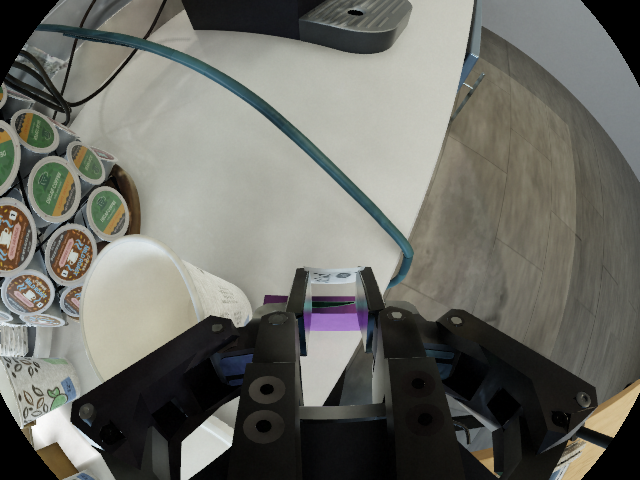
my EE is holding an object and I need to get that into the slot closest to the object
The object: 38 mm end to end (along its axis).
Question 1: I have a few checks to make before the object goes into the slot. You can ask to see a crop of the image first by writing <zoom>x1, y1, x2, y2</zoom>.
<zoom>260, 190, 380, 310</zoom>
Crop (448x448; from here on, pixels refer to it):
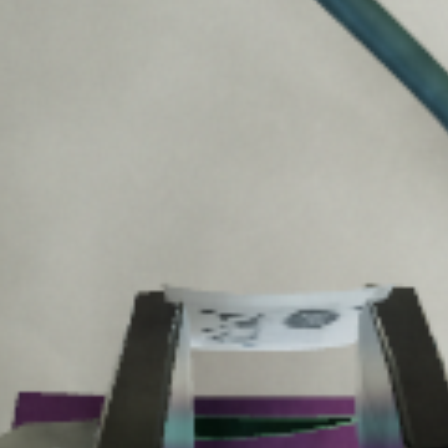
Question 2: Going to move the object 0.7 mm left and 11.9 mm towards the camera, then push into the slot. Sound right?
Not yet. Tilt the object's rear end 24° away from the camera, pivoting on its leading end. Then make that move, and guide it straight in.
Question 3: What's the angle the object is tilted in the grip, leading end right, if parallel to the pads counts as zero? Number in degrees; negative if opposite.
-1
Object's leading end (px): [267, 348]
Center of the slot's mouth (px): [260, 428]
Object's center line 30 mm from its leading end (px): [275, 305]
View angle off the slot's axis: 29°
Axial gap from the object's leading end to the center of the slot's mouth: 4.2 mm
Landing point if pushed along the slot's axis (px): [266, 362]
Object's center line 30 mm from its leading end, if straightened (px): [270, 215]
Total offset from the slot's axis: 11.9 mm
